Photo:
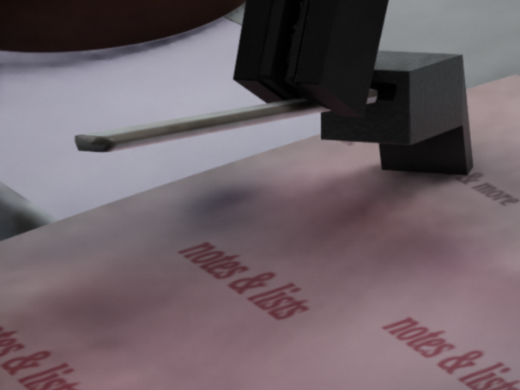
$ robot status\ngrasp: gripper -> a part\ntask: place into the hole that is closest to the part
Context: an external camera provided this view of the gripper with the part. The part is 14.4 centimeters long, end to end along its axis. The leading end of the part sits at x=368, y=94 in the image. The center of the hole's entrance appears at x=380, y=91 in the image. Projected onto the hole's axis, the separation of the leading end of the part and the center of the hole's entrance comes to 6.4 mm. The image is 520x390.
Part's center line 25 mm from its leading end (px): x=327, y=102
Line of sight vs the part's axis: 25 degrees
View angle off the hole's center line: 24 degrees
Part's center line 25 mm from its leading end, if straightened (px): x=328, y=107
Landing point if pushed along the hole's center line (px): x=377, y=91
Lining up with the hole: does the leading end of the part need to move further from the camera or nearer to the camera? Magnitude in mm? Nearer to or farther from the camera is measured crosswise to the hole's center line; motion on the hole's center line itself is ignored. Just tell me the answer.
0.7 mm nearer
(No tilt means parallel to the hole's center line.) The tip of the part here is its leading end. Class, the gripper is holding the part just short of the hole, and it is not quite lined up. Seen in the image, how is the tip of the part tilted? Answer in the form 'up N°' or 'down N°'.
down 3°
